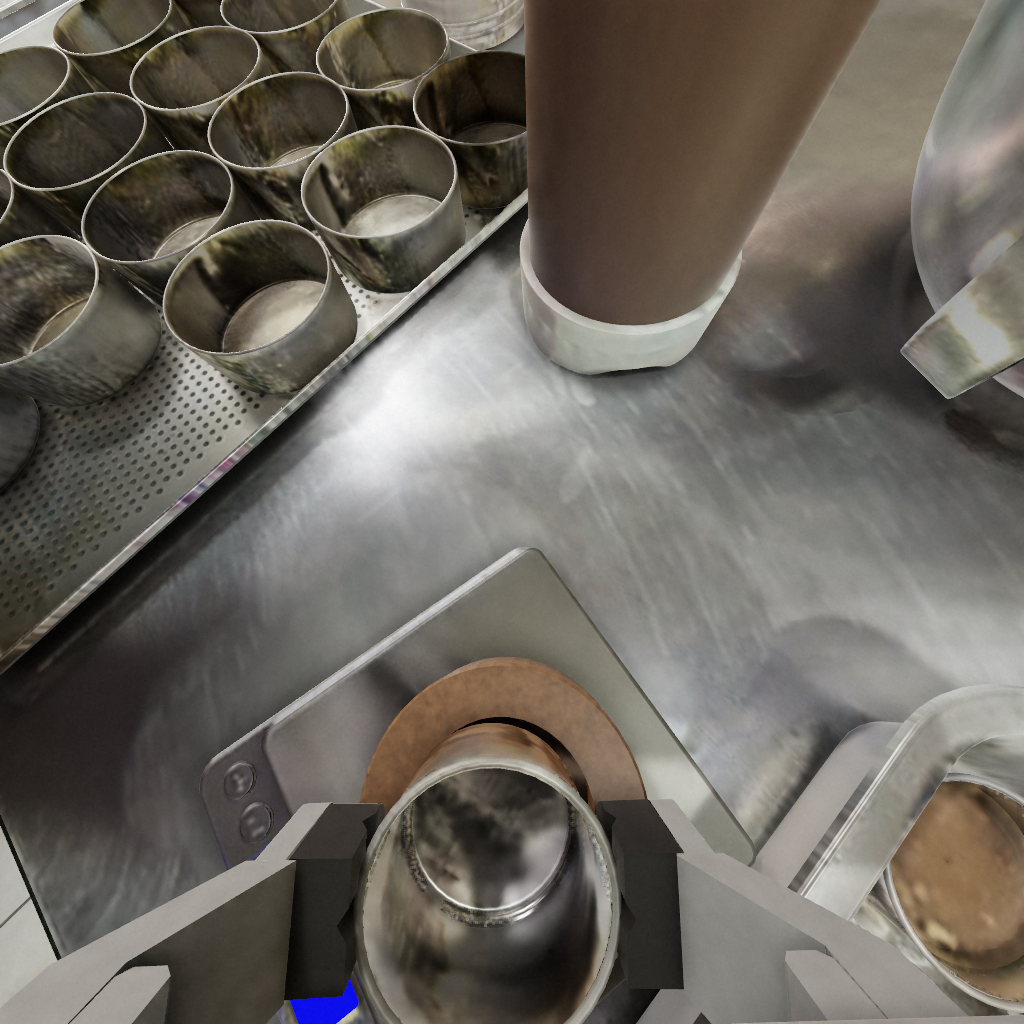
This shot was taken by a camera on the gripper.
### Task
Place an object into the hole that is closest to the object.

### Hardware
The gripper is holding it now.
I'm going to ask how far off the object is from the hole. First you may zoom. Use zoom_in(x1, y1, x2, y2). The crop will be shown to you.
zoom_in(310, 610, 700, 1000)
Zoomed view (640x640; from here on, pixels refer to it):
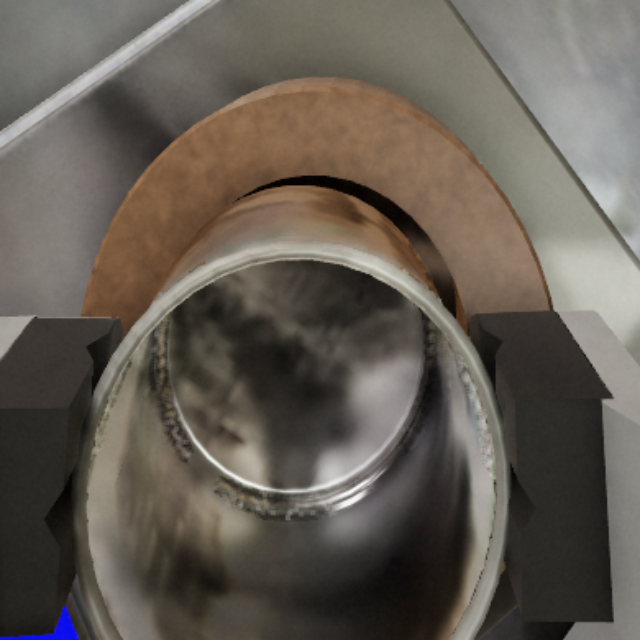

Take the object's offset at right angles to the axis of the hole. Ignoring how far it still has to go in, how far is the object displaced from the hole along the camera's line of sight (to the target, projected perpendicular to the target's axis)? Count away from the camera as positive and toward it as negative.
-2 mm

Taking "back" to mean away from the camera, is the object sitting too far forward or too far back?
too far forward

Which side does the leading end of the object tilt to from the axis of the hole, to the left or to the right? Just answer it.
left

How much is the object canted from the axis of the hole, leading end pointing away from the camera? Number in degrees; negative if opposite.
-5

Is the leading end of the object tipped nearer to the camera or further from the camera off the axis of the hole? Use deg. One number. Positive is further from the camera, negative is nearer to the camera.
-5

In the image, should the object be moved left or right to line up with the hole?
Right

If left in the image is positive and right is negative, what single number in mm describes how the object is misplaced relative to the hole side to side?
+2 mm

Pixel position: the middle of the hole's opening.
[313, 347]

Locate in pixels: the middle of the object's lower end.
[297, 337]

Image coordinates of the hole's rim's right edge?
[468, 393]

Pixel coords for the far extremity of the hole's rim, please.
[276, 539]

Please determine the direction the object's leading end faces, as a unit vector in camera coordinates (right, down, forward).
[-0.04, 0.18, 0.98]

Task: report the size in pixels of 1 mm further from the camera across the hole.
8.5

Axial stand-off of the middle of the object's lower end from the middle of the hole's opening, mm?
3 mm

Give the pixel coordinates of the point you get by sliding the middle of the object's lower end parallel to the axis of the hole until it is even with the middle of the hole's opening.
[299, 325]

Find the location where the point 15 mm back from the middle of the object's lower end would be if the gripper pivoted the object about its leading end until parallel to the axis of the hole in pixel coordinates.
[282, 403]
